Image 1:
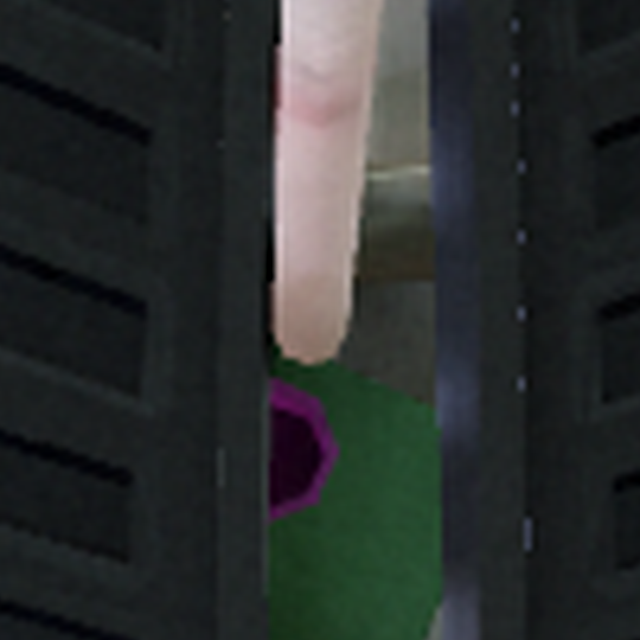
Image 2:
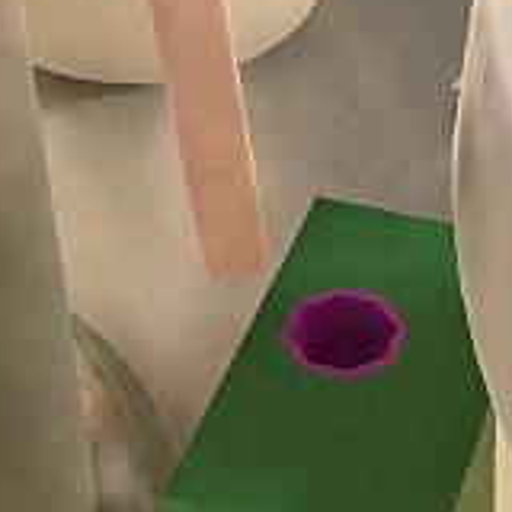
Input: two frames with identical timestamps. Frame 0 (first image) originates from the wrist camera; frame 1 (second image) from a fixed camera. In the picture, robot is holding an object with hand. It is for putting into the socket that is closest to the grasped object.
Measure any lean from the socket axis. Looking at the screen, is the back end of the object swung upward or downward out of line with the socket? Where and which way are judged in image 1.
upward
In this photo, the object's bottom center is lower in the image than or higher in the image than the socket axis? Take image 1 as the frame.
higher
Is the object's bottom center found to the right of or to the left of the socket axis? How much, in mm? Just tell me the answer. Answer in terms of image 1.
right, 3.5 mm
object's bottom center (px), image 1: [309, 328]
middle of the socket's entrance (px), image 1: [266, 449]
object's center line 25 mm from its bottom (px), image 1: [311, 282]
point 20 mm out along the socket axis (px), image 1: [263, 439]
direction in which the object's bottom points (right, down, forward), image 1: [0.04, 0.31, 0.95]
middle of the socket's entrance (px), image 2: [343, 332]
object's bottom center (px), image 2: [235, 261]
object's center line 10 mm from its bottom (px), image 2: [219, 173]
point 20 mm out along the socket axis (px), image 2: [339, 157]
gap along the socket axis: 6.3 mm
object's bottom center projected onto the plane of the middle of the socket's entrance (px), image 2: [240, 312]
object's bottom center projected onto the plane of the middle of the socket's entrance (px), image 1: [309, 333]
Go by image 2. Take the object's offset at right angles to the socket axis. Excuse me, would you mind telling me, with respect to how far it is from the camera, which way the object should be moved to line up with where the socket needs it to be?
Nearer the camera
